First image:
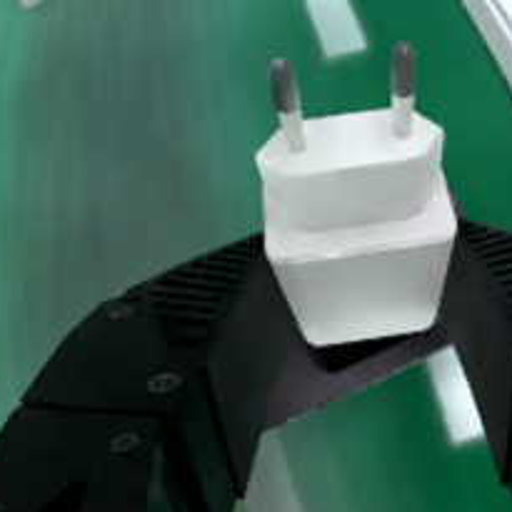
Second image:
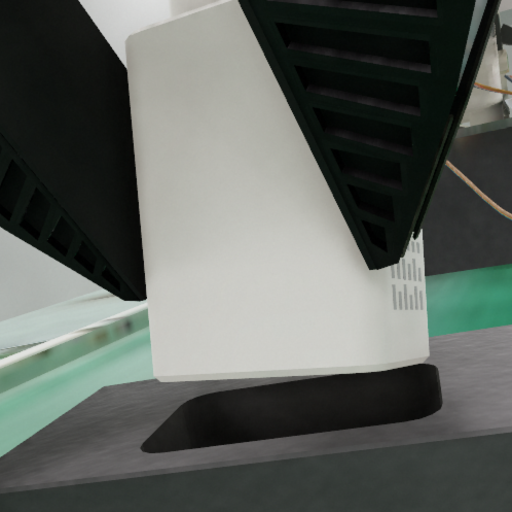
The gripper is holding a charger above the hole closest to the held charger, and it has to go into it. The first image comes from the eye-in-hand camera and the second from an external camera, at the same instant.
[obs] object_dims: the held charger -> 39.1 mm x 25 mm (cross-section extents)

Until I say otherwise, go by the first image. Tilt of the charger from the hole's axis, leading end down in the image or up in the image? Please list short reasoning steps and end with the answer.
Leading end at (365, 300)
50 mm back along its center line: (356, 204)
If it were straight, that would be at (359, 252)
The difference has a component of 49.9 px up in the image
At about 4.62 px/mm, that's 49.9 / 4.62 = 10.8 mm
Its back end leans asin(10.8 / 50) = 12° that way, so its leading end points down in the image
So: down

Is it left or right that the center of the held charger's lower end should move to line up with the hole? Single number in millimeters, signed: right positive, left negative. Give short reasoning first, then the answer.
Leading end at (365, 300), hole at (365, 304)
Gap along the axis ≈ 5.1 mm
Pushed straight in, it lands at (366, 303)
Its miss has a component of 0.6 px right
Scale that way ≈ 3.2 px/mm
Offset = 0.6 / 3.2 = 0.2 mm
So: -0.2

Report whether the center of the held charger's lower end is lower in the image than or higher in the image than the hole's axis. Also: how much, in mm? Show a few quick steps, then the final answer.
Leading end at (365, 300), hole at (365, 304)
Gap along the axis ≈ 5.1 mm
Pushed straight in, it lands at (366, 303)
Its miss has a component of 0.6 px up in the image
Scale that way ≈ 3.16 px/mm
Offset = 0.6 / 3.16 = 0.2 mm
So: 0.2 mm higher

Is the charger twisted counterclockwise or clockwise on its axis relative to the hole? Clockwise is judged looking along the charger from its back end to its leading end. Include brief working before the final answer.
Across its leading end, its midline runs from (302, 310) to (429, 291)
Matched to the hole, that would run from (306, 326) to (422, 275)
So it's rolled about 17° clockwise
So: clockwise

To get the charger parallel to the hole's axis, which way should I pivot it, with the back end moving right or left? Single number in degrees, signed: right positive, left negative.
+1

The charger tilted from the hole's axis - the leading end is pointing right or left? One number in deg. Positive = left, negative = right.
-1

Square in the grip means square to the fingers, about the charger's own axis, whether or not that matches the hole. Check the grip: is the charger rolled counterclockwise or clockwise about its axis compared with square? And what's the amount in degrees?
6° counterclockwise
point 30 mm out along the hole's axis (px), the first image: (362, 282)
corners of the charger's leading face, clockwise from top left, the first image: (299, 273), (421, 255), (437, 329), (306, 349)
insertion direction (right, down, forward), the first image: [0.02, 0.27, 0.96]
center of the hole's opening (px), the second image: (296, 404)
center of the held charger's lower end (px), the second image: (291, 373)
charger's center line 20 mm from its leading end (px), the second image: (282, 243)
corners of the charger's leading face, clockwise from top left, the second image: (142, 384), (229, 373), (437, 362), (382, 373)
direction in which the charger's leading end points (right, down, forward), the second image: [0.07, 0.99, 0.07]
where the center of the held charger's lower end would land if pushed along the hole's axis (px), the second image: (297, 404)
